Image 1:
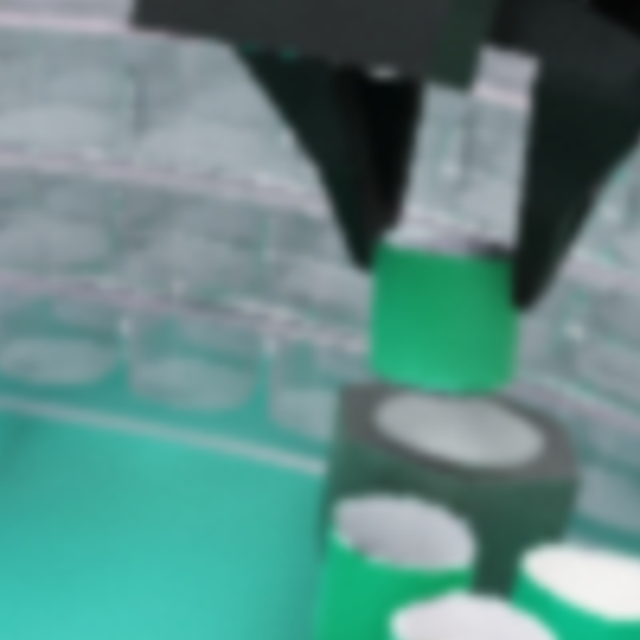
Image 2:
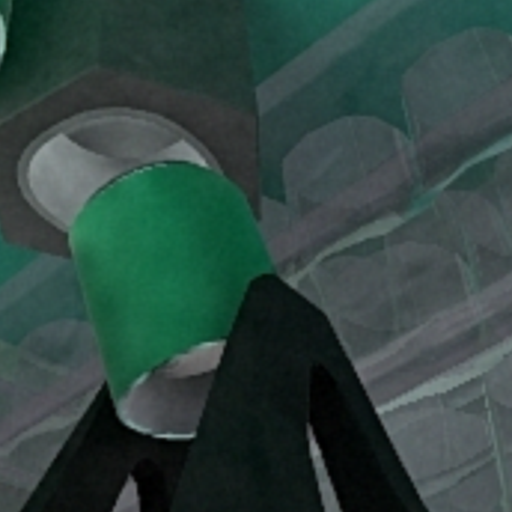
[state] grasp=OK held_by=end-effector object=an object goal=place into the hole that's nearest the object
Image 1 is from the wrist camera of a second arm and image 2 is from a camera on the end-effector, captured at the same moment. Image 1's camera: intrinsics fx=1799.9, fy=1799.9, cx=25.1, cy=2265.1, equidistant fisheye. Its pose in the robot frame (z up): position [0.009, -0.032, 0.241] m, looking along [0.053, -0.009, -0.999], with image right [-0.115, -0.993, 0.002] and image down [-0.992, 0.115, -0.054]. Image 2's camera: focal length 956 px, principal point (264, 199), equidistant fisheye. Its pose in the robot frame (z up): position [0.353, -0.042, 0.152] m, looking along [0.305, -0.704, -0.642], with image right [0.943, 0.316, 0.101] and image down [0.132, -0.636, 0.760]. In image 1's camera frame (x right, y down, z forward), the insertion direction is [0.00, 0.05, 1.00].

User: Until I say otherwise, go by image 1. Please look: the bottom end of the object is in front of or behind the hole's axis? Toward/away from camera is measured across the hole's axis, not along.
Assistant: Behind
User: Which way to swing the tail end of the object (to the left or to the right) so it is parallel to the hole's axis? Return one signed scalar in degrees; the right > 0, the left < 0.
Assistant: 5
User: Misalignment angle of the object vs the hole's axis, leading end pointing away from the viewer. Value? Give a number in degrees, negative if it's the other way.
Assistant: -13
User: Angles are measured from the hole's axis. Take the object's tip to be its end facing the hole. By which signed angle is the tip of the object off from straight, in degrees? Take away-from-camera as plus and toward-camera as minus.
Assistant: -13°
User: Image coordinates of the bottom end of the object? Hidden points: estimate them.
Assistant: (440, 389)
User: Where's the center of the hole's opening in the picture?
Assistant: (459, 427)
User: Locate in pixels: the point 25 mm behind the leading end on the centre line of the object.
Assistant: (448, 288)
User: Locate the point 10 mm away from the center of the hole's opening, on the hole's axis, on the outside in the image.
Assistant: (467, 391)
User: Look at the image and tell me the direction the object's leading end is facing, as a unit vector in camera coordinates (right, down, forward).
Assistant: [0.04, 0.29, 0.96]
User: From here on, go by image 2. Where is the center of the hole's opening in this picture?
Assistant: (121, 184)
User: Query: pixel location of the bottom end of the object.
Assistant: (153, 205)
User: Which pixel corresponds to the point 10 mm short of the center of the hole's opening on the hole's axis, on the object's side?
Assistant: (121, 229)
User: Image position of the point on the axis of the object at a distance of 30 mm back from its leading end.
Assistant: (206, 359)
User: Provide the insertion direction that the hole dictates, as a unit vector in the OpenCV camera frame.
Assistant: [-0.10, -0.76, 0.64]
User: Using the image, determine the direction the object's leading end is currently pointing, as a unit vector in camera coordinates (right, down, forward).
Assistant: [-0.33, -0.76, 0.56]
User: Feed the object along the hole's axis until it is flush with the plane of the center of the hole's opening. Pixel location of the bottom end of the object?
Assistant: (152, 171)
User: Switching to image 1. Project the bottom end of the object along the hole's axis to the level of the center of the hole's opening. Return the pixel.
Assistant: (434, 416)
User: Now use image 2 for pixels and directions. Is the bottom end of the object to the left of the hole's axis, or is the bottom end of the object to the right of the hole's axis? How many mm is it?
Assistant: Right, 5.4 mm
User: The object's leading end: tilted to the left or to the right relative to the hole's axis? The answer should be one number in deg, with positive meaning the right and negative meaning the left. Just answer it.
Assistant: -14
